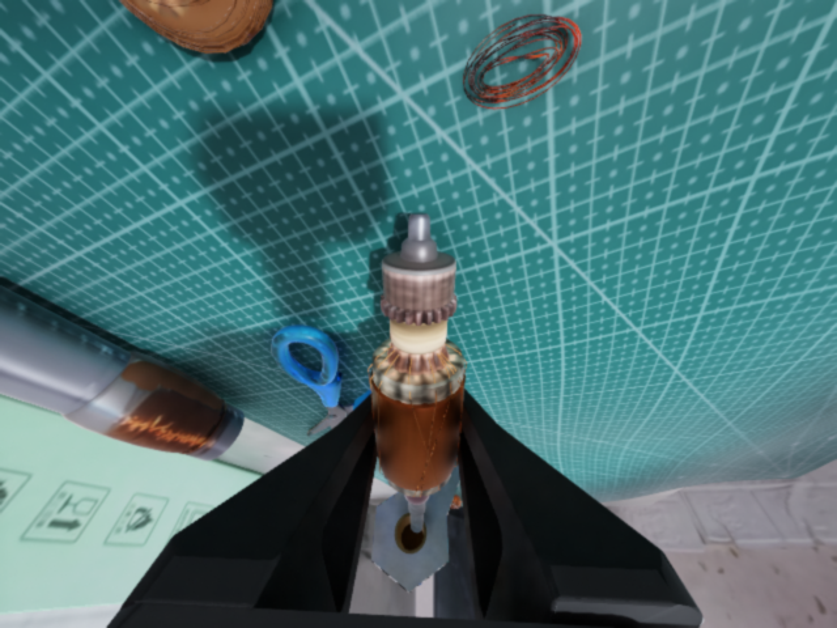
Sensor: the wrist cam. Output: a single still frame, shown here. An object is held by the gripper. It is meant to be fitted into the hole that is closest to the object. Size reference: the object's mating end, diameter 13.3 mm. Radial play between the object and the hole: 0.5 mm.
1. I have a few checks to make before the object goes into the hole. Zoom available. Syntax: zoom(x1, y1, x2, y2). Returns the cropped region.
zoom(350, 440, 490, 580)
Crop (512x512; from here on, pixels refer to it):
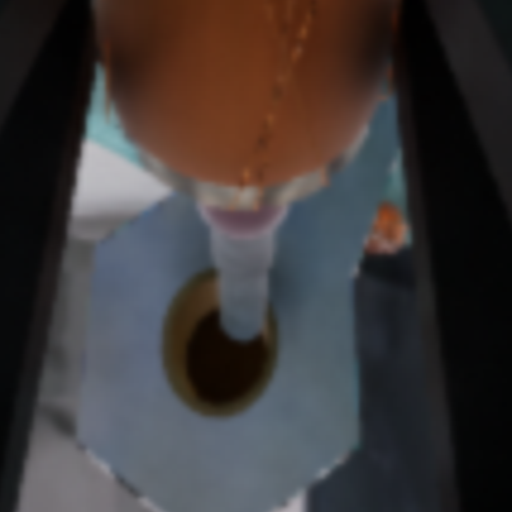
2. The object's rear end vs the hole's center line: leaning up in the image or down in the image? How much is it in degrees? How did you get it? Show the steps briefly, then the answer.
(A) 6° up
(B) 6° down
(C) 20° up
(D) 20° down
Leading end at (242, 317)
50 mm back along its center line: (244, 96)
If it were straight, that would be at (236, 271)
The difference has a component of 180.3 px up in the image
At about 10.59 px/mm, that's 180.3 / 10.59 = 17.0 mm
Its rear end leans asin(17.0 / 50) = 20° that way, so its leading end points down in the image
=> C
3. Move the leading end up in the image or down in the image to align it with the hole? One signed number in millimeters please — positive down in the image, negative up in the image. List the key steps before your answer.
Leading end at (242, 317), hole at (219, 339)
Gap along the axis ≈ 5.9 mm
Pushed straight in, it lands at (243, 321)
Its miss has a component of 18.0 px up in the image
Scale that way ≈ 8.81 px/mm
Offset = 18.0 / 8.81 = 2.0 mm
=> +2.0
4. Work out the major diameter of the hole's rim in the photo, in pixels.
126
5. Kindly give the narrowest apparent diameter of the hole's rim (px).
98
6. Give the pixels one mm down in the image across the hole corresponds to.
8.9
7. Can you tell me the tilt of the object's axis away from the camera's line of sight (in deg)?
24
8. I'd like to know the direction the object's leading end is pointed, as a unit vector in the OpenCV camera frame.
[-0.01, 0.88, 0.47]
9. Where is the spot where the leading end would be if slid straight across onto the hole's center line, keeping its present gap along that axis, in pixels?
(218, 336)
